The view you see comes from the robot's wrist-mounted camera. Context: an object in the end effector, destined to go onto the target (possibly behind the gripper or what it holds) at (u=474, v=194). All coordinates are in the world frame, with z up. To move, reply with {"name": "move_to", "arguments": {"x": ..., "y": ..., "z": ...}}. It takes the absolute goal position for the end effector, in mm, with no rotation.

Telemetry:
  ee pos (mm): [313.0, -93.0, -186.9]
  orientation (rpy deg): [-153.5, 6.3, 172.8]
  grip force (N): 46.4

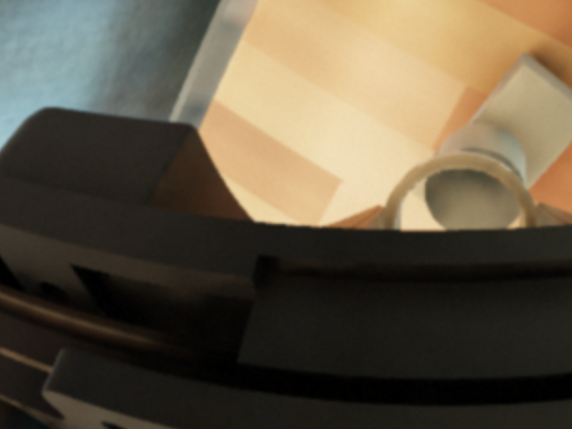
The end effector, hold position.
{"name": "move_to", "arguments": {"x": 313.0, "y": -93.0, "z": -186.9}}
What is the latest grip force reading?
46.4 N
